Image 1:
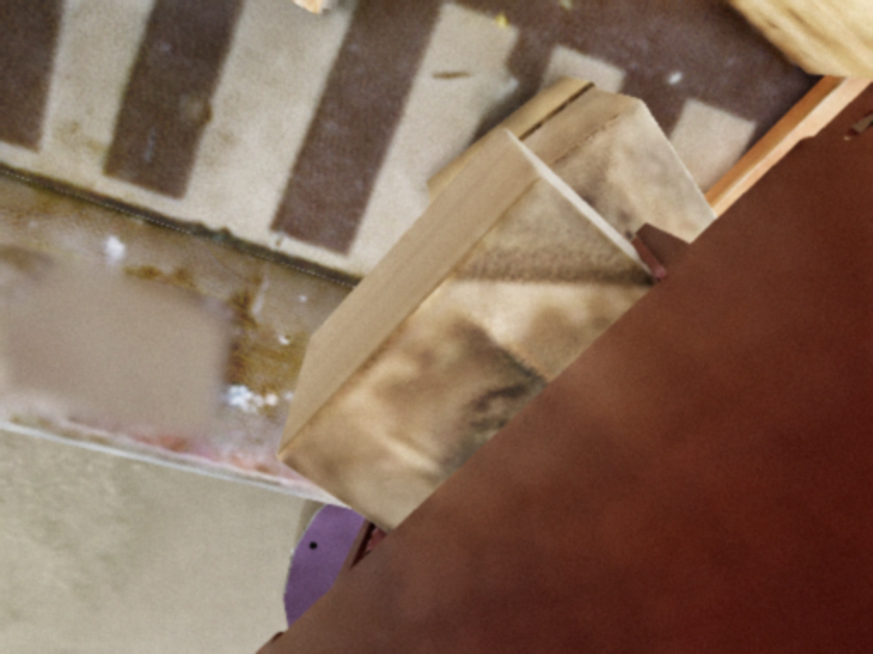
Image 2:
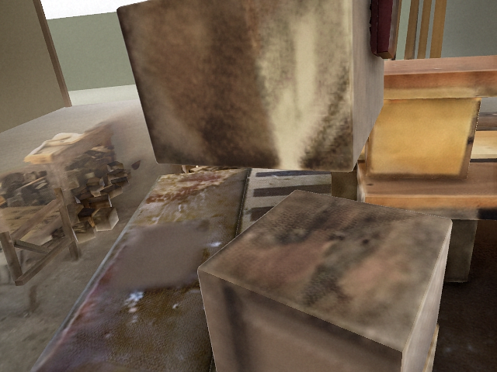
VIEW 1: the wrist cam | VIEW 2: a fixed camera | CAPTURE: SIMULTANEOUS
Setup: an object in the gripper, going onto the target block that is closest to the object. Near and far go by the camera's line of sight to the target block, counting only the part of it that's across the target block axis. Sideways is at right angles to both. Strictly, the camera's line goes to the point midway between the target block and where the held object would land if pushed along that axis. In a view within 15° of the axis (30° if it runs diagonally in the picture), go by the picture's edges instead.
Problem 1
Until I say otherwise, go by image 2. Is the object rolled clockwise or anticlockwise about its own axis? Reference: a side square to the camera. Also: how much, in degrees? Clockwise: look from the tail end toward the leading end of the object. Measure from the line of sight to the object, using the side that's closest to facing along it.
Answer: Clockwise, 22 degrees
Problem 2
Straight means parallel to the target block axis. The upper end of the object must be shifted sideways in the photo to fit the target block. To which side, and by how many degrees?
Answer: Right, 2°
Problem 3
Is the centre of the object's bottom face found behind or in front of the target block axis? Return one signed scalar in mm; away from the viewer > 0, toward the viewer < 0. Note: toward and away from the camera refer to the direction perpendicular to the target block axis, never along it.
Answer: 33.8
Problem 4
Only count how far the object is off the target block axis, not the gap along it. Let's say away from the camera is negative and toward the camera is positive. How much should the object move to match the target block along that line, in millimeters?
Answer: +33.8 mm
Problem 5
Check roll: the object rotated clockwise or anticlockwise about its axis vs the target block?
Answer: Anticlockwise
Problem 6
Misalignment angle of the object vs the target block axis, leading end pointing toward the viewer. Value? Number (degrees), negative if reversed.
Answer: -1
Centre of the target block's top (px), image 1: (607, 272)
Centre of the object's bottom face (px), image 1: (511, 331)
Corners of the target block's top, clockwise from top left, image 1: (441, 250), (641, 96), (766, 292), (579, 419)
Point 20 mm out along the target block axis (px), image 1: (623, 290)
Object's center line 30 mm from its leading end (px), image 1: (527, 378)
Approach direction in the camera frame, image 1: [-0.04, -0.37, 0.93]
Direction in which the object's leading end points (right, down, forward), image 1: [-0.04, -0.41, 0.91]
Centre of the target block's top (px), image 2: (330, 241)
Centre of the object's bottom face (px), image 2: (280, 133)
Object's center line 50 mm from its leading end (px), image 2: (269, 21)
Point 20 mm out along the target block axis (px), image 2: (330, 200)
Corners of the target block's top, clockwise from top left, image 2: (194, 267), (295, 188), (453, 217), (404, 353)
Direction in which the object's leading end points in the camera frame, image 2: [0.14, 0.90, 0.41]
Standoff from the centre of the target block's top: 40.2 mm
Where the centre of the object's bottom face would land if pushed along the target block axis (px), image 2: (285, 206)
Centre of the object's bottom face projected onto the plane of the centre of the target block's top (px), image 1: (496, 288)
